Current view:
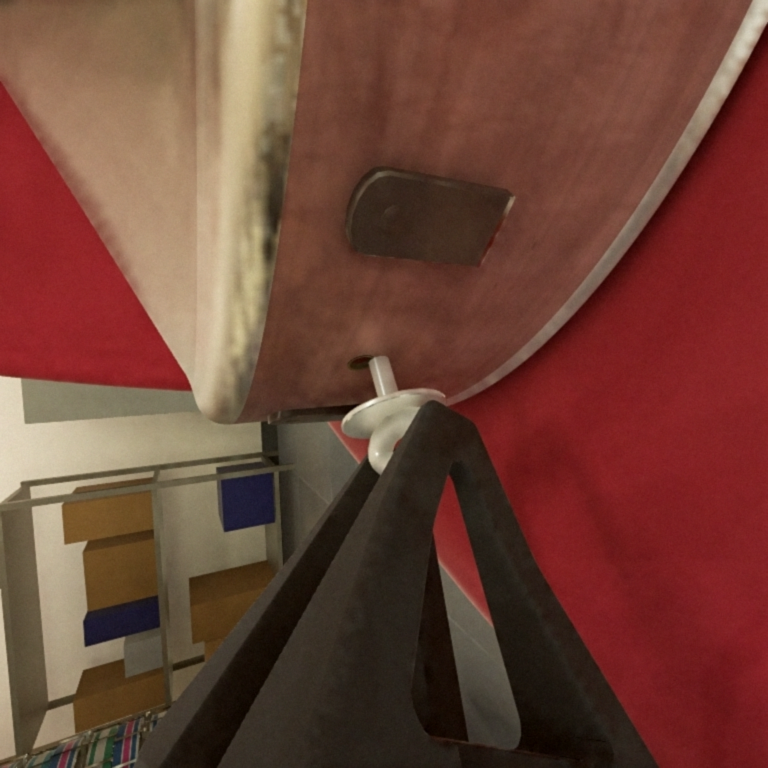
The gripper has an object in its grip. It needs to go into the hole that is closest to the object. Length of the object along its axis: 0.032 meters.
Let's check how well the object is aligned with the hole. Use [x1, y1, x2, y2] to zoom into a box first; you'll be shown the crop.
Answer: [320, 300, 460, 440]
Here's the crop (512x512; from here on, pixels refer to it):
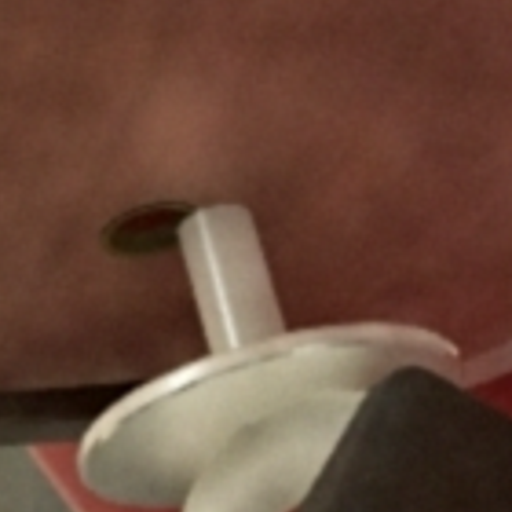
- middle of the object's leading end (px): (214, 224)
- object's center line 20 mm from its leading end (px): (287, 477)
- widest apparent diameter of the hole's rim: 84 px
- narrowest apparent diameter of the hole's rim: 38 px
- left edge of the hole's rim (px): (110, 244)
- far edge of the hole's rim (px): (157, 250)
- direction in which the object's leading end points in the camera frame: [-0.25, -0.88, 0.40]
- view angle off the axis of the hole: 63.5°
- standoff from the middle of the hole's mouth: 1 mm
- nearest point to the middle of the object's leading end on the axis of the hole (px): (156, 250)
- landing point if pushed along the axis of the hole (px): (209, 206)
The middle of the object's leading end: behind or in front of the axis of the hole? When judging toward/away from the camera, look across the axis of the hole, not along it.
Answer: in front
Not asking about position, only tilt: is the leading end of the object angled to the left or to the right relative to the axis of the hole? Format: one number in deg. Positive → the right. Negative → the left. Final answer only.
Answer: -0.5
